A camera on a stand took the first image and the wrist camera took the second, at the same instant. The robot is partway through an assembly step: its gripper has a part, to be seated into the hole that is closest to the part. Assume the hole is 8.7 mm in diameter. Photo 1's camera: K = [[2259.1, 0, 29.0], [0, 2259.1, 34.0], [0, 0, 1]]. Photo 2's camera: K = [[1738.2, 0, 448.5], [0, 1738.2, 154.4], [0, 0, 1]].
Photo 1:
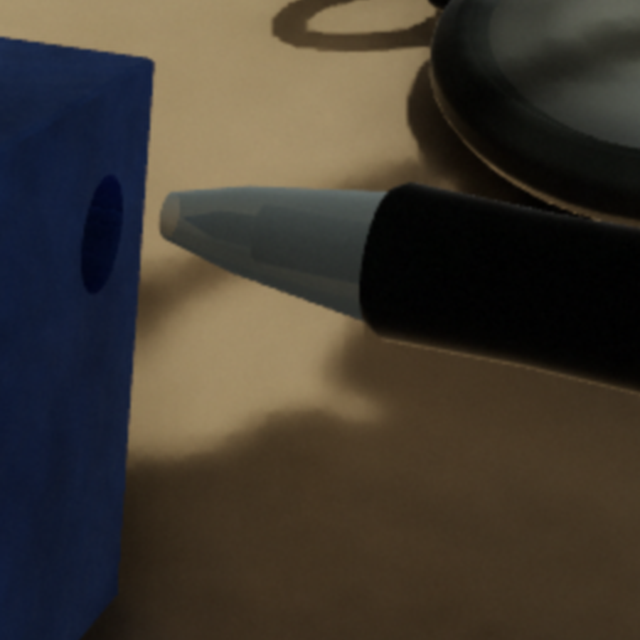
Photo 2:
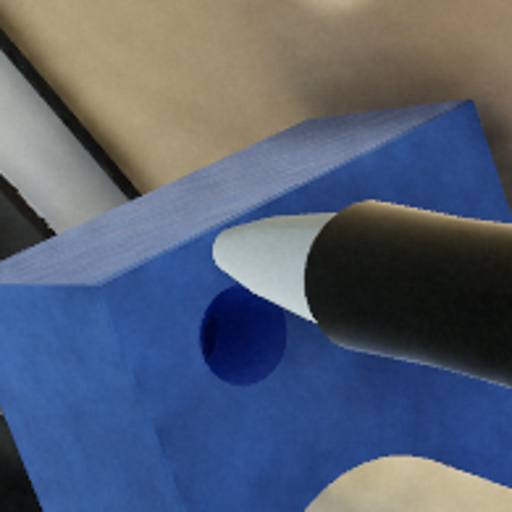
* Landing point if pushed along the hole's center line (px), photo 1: [137, 210]
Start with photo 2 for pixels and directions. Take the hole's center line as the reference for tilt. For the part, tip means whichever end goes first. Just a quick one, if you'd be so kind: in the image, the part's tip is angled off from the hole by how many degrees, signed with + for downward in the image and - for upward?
-7°
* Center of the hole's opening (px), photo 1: [102, 234]
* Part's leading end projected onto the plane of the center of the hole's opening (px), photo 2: [214, 249]
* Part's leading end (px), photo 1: [169, 215]
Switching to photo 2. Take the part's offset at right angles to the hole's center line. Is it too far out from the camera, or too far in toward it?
Too far in toward the camera, 3 mm.
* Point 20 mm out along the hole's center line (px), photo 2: [386, 341]
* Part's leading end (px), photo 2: [230, 249]
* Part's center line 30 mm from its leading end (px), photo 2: [473, 296]
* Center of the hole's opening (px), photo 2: [244, 334]
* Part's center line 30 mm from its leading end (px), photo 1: [565, 294]
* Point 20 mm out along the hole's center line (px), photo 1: [375, 281]
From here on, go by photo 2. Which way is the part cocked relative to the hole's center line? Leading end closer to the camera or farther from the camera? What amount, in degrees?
Closer, 3°
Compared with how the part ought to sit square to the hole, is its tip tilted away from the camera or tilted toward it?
Toward it
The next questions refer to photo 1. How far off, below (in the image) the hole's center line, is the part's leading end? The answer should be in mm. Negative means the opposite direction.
-2
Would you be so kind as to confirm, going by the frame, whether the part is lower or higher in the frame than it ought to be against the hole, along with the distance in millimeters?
Higher, 2 mm
